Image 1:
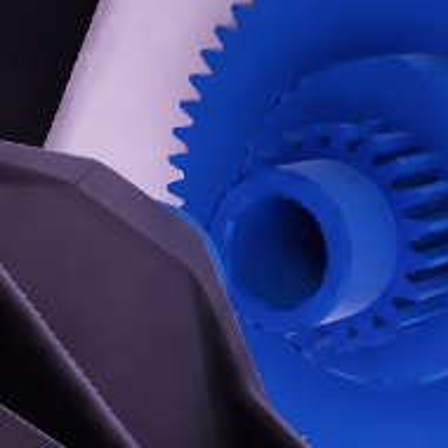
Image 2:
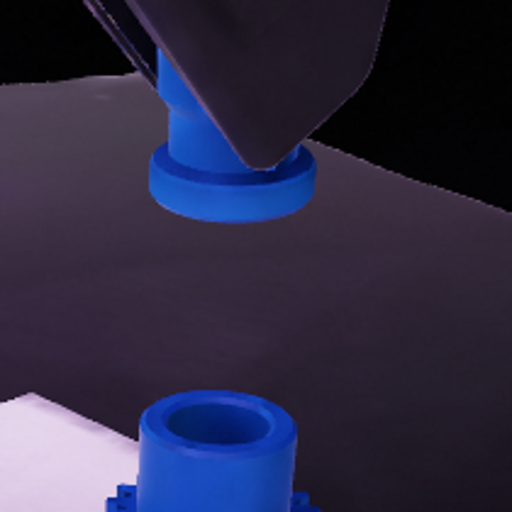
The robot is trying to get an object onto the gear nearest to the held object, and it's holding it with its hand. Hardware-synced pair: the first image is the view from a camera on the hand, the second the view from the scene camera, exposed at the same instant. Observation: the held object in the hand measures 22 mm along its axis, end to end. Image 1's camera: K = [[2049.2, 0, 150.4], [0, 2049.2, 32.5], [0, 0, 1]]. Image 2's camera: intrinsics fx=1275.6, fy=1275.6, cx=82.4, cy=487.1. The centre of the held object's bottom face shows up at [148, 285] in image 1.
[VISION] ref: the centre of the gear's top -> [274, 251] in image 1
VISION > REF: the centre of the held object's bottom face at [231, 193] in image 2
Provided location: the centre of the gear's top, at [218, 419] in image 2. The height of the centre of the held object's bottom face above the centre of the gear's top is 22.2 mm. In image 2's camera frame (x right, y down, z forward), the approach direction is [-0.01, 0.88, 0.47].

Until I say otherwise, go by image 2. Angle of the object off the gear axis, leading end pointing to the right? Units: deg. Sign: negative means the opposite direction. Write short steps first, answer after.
Leading end at [231, 193]
10 mm back along its center line: [236, 79]
If it were straight, that would be at [238, 76]
The difference has a component of 1.5 px to the left
At about 11.86 px/mm, that's 1.5 / 11.86 = 0.1 mm
Its back end leans asin(0.1 / 10) = 1° that way, so its leading end points to the right
Final answer: 1
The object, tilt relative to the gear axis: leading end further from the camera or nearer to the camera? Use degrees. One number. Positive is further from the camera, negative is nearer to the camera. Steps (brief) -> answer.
Leading end at [231, 193]
10 mm back along its center line: [236, 79]
If it were straight, that would be at [238, 76]
The difference has a component of 2.4 px nearer to the camera
At about 2.18 px/mm, that's 2.4 / 2.18 = 1.1 mm
Its back end leans asin(1.1 / 10) = 6° that way, so its leading end points further from the camera
Final answer: 6
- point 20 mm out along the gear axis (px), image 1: [161, 280]
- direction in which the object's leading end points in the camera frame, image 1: [0.43, -0.01, 0.90]
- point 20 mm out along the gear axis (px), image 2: [231, 217]
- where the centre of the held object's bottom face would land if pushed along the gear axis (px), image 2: [216, 420]
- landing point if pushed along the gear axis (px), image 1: [275, 253]
